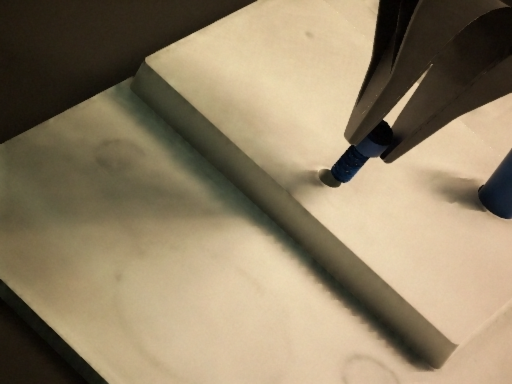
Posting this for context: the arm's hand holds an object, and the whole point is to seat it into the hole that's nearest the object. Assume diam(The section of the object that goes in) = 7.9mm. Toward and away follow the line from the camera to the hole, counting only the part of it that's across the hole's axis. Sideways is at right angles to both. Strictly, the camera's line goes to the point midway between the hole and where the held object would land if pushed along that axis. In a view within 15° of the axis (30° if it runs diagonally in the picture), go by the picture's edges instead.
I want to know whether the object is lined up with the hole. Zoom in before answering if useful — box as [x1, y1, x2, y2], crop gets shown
[270, 90, 390, 210]
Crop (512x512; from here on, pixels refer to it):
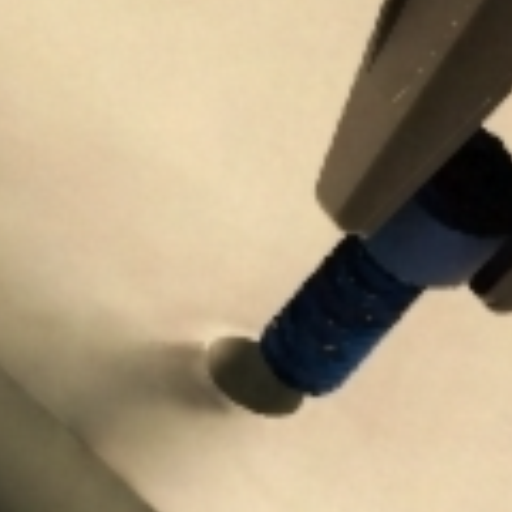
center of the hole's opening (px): (254, 375)
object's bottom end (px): (300, 360)
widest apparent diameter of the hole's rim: 108 px
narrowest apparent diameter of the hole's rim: 63 px
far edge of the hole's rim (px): (272, 348)
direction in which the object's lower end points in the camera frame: [-0.44, 0.53, 0.73]
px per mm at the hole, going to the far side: 7.1
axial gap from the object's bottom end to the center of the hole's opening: 3.3 mm
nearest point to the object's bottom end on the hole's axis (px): (272, 348)
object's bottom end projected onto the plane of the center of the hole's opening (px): (282, 386)
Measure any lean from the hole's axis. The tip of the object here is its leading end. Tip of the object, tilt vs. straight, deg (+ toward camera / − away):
-9°
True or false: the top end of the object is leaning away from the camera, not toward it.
False
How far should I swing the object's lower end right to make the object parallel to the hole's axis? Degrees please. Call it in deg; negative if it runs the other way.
+5
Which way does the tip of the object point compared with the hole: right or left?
Left
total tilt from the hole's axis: 10°
